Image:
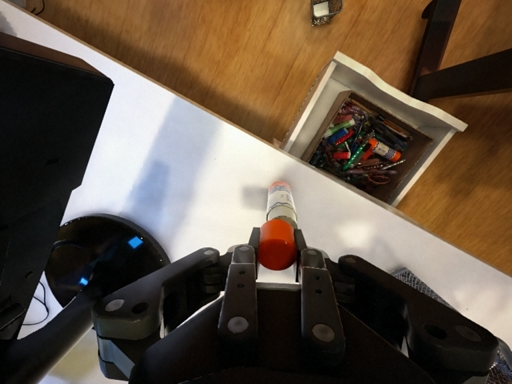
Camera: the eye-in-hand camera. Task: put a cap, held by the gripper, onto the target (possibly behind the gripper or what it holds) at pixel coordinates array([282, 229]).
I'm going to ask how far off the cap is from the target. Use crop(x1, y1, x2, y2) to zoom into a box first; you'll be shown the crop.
crop(250, 180, 350, 280)
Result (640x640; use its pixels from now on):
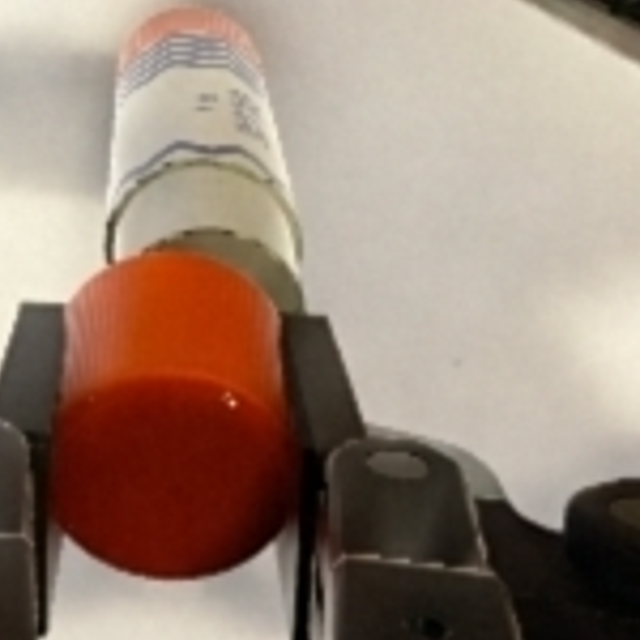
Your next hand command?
Tilt the cap's rear end 5 deg to the near side, pivoting on its leading end. Move the cap 5 mm right and 2 mm to the near side. Then slide it straight on.
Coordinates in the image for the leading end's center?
(169, 349)
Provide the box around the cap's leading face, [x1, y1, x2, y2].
[56, 249, 285, 442]
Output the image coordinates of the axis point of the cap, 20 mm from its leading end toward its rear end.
(168, 458)
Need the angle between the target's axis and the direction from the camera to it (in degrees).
28 deg
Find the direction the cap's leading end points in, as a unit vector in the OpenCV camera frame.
[0.10, -0.39, 0.92]
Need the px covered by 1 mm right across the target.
8.3
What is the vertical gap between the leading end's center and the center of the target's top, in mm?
5 mm
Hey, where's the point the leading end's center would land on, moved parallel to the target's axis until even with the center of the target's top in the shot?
(169, 330)
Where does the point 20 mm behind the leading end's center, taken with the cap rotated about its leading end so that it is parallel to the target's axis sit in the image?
(171, 444)
